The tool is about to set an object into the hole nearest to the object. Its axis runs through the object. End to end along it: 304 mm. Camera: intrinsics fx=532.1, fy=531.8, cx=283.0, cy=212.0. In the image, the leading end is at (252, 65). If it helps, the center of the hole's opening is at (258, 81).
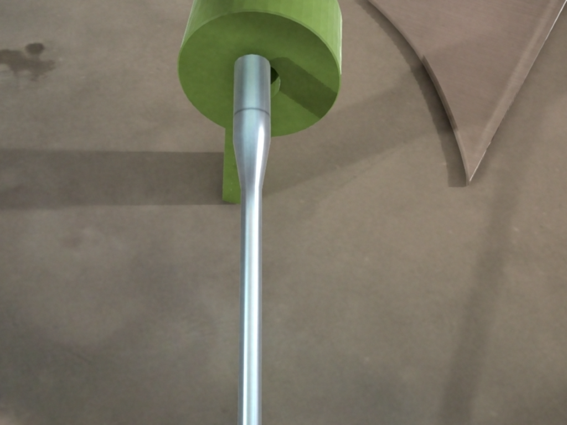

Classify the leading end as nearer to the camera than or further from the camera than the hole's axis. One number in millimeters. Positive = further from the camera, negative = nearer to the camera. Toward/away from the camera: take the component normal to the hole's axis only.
-11.9
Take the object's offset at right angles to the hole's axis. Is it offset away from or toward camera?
Toward
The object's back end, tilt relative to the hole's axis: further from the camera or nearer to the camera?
Further
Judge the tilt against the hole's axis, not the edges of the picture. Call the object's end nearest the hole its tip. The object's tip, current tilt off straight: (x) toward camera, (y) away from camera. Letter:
x
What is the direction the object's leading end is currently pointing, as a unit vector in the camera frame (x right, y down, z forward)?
[0.00, -0.97, 0.24]
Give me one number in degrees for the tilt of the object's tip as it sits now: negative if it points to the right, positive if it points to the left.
+7°
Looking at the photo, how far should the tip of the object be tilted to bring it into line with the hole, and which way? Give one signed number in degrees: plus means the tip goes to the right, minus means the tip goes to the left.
7°
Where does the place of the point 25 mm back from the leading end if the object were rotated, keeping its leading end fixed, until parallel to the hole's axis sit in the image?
(244, 114)
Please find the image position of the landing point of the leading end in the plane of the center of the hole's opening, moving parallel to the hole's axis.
(253, 56)
